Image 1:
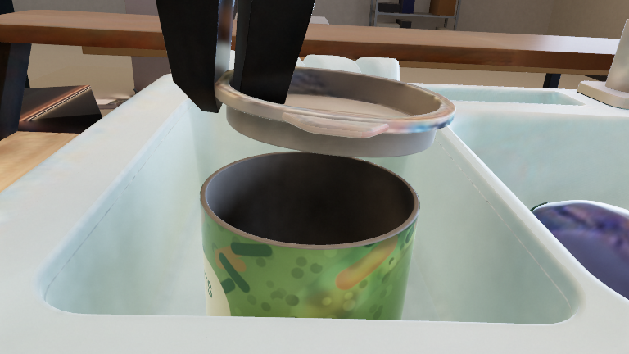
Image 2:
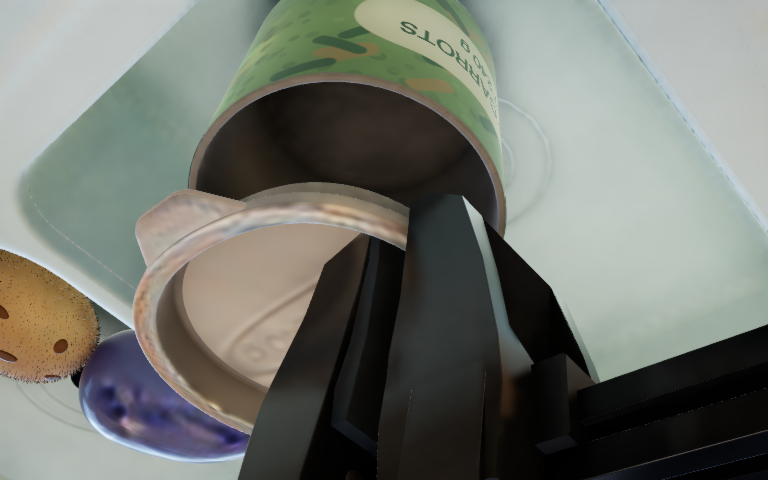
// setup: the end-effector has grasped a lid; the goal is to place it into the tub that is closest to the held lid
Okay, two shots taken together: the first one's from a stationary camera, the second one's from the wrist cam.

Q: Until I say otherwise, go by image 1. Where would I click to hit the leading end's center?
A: (330, 123)

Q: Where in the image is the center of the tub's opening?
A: (310, 189)

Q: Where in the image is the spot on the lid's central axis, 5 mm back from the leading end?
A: (332, 105)

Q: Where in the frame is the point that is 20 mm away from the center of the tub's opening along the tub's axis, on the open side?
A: (314, 122)

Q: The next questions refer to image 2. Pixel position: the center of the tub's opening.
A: (345, 220)

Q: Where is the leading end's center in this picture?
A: (325, 306)

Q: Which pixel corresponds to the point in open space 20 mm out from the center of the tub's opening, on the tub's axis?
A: (331, 288)

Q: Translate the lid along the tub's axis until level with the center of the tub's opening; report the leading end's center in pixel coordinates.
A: (338, 241)

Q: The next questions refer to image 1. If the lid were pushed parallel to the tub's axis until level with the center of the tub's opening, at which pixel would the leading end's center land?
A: (326, 185)

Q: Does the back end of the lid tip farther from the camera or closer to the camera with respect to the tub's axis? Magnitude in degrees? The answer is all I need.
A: Farther, 2 degrees

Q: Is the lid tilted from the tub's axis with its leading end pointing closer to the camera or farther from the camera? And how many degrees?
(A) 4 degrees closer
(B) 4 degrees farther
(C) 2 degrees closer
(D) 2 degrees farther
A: C

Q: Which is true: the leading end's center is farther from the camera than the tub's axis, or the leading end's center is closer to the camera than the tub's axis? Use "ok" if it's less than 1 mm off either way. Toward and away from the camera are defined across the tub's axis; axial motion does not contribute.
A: Farther

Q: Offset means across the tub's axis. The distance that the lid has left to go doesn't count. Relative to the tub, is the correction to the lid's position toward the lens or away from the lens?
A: Toward the lens

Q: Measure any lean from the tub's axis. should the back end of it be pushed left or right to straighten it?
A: left

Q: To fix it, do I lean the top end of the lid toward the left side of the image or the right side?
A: Left side
